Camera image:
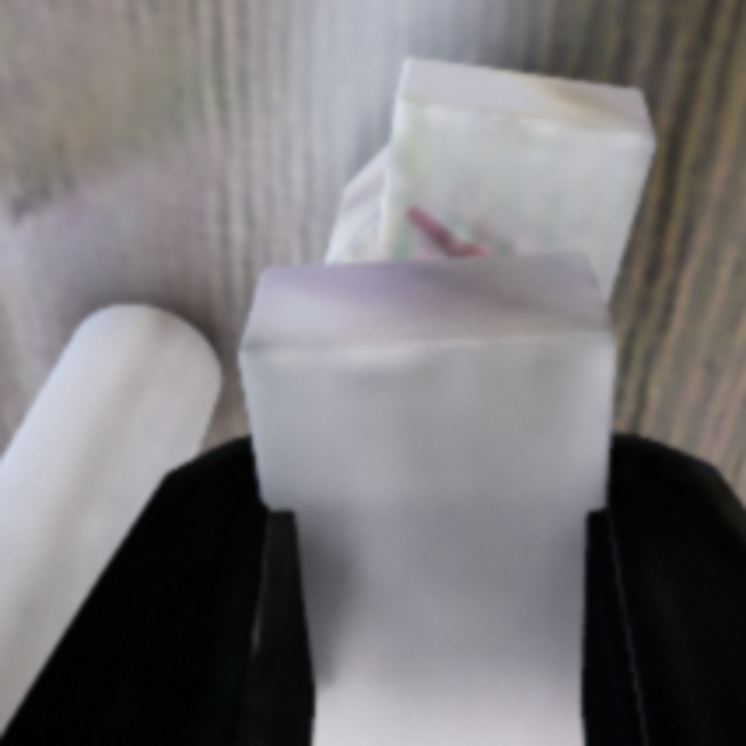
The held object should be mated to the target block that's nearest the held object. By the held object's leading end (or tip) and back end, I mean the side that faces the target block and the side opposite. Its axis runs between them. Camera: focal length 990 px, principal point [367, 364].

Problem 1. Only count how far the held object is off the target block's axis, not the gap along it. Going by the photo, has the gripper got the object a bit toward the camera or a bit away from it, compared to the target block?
A bit away from the camera, 1.8 mm.
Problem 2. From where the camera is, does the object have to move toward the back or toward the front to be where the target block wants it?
front
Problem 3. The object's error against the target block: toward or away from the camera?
Away
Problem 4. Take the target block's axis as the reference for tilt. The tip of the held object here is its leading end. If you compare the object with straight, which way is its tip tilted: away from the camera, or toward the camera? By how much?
Away from the camera, 4.8 degrees
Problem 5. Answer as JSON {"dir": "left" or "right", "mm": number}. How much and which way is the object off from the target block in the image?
{"dir": "left", "mm": 4.3}
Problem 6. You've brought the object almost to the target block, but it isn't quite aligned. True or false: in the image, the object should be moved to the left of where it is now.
False
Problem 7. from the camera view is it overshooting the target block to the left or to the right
to the left
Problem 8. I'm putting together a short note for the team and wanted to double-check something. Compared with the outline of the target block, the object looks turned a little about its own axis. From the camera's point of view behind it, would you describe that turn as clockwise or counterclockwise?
Counterclockwise
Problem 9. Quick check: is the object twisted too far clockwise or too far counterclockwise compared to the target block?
counterclockwise
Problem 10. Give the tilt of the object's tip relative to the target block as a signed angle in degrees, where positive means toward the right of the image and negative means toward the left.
-3.9°
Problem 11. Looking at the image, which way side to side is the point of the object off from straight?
Left
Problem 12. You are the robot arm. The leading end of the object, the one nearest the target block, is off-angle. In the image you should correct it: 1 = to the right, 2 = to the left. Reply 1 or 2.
1
